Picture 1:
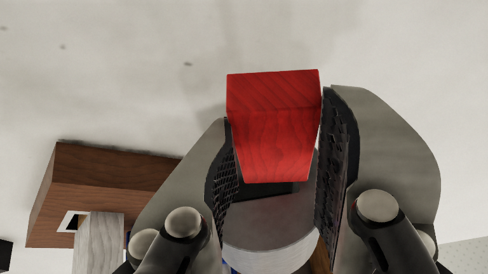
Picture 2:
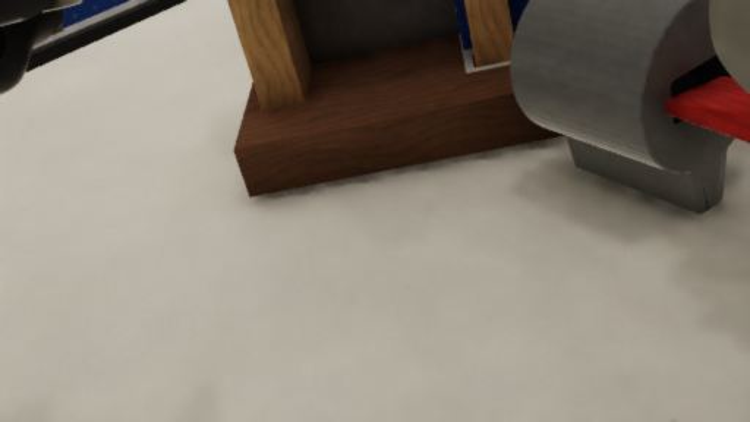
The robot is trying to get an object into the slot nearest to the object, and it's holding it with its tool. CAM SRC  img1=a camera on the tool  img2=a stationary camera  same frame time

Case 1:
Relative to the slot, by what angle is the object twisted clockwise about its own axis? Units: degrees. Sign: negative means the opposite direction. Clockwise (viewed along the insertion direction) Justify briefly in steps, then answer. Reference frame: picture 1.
Across its leading end, its midline runs from [244, 178] to [307, 176]
Matched to the slot, that would run from [244, 182] to [306, 172]
So it's rolled about 8° clockwise
Final answer: 8
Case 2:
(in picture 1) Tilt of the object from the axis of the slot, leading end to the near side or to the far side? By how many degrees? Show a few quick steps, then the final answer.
Leading end at [275, 177]
50 mm back along its center line: [273, 120]
If it were straight, that would be at [273, 116]
The difference has a component of 3.6 px to the near side
At about 2.52 px/mm, that's 3.6 / 2.52 = 1.4 mm
Its rear end leans asin(1.4 / 50) = 2° that way, so its leading end points to the far side
Final answer: 2° to the far side
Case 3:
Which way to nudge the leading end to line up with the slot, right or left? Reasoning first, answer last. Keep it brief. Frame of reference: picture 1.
Leading end at [275, 177], slot at [260, 182]
Gap along the axis ≈ 0.6 mm
Pushed straight in, it lands at [275, 178]
Its miss has a component of 15.8 px right
Scale that way ≈ 2.24 px/mm
Offset = 15.8 / 2.24 = 7.1 mm
Final answer: Left
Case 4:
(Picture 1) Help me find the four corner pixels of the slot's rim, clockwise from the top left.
[221, 172], [293, 160], [300, 192], [225, 204]
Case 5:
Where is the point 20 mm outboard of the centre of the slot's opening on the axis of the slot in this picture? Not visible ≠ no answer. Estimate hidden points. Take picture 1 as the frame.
[257, 162]
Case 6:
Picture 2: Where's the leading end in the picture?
[693, 94]
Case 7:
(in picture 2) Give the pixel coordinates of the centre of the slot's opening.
[706, 83]
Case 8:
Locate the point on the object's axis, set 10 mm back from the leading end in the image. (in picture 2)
[719, 100]
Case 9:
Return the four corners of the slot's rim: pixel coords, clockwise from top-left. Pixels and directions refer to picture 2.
[670, 82], [737, 41], [739, 84], [673, 125]
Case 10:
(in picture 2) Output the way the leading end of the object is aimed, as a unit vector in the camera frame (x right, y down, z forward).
[-0.56, -0.29, 0.78]
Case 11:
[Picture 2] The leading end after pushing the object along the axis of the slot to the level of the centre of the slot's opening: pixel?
[691, 94]
